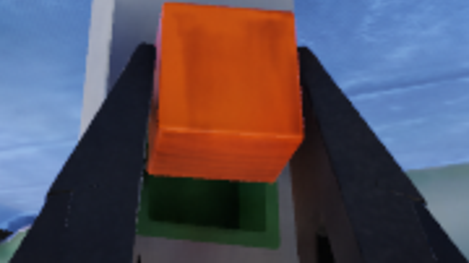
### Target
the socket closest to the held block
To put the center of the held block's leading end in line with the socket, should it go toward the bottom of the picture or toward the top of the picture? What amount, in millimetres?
5.3 mm down
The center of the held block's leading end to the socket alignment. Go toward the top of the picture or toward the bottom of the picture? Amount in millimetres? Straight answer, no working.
5.3 mm down
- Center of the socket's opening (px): (208, 162)
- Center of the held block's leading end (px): (211, 117)
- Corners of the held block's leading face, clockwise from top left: (152, 56), (269, 65), (275, 184), (146, 175)
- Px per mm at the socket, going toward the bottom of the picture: 4.8
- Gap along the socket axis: 13.5 mm
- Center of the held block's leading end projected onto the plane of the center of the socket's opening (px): (189, 135)
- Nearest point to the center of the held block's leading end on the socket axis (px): (231, 145)
